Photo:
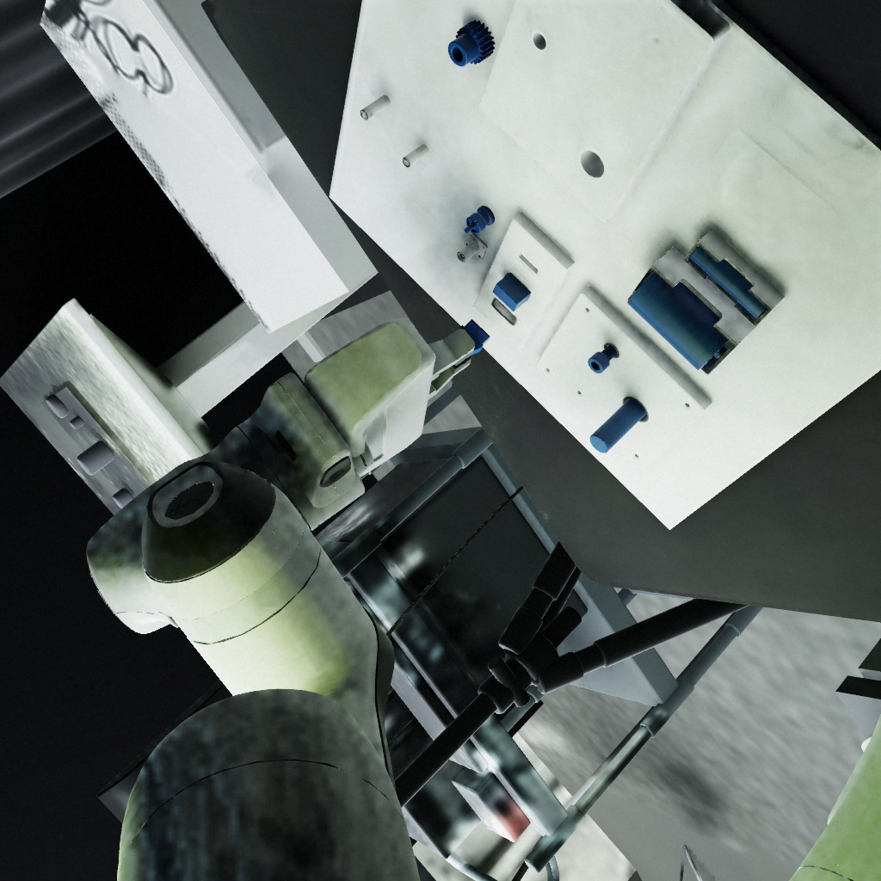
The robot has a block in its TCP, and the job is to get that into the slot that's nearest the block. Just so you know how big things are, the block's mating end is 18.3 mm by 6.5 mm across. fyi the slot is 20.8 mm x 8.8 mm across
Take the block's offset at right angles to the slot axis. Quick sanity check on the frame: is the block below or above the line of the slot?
Above
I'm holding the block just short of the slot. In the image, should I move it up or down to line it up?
down
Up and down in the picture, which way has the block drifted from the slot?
Up
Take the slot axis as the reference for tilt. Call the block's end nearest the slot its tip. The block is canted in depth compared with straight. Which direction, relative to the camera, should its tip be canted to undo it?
Away from the camera
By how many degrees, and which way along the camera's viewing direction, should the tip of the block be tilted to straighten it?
11° away from the camera
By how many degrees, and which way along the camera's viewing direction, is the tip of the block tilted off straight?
11° toward the camera
